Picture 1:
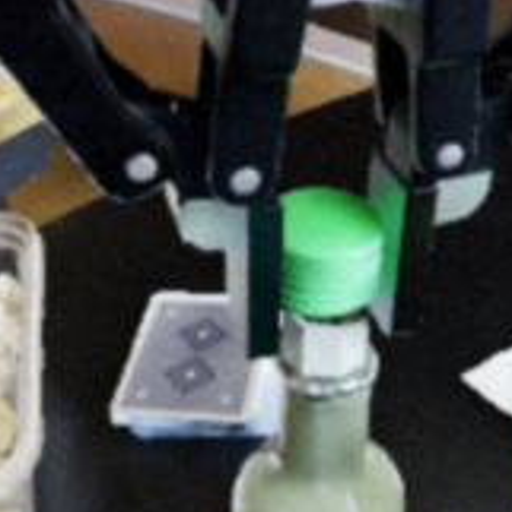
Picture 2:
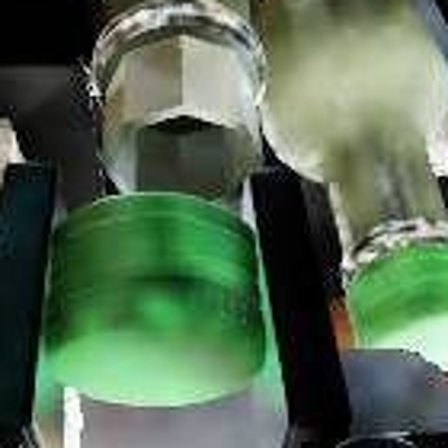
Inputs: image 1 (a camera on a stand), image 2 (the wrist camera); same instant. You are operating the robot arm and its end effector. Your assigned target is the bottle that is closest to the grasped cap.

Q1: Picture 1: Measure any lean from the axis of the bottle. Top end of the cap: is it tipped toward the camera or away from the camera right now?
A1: toward
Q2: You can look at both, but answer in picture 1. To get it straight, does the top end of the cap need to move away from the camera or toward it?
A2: Away
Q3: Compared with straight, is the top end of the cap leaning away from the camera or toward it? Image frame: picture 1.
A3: Toward
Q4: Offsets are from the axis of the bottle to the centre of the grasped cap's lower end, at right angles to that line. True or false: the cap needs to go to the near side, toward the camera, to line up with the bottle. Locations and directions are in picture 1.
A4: False
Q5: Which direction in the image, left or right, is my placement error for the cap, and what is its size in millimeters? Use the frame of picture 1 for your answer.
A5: Left, 2.4 mm
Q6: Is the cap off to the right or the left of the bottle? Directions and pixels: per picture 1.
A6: It's off to the left.
